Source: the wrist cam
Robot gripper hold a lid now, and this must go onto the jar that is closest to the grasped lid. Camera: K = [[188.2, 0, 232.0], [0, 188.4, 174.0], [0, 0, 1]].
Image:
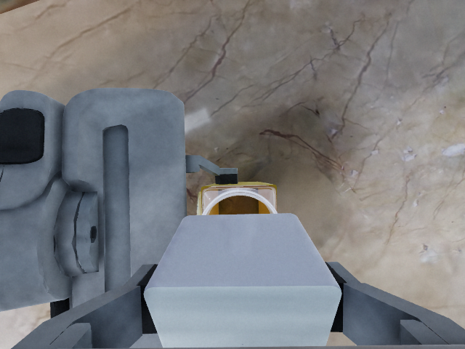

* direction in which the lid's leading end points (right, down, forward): [0.02, -0.42, 0.91]
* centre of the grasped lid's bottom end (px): [240, 256]
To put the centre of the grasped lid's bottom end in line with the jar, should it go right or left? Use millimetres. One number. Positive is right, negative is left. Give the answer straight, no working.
+0.5
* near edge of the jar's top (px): [237, 192]
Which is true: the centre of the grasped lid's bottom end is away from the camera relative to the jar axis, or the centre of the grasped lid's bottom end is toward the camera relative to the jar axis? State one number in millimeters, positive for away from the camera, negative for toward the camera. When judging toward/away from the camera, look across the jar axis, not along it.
+6.3
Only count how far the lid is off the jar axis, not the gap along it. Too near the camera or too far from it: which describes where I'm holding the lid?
Too far from it.
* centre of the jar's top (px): [240, 234]
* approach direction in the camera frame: [0.02, 0.02, 1.00]
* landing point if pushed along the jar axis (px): [240, 245]
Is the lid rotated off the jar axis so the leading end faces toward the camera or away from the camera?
toward
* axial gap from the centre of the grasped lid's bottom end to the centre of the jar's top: 15.1 mm
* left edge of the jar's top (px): [198, 236]
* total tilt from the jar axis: 26°
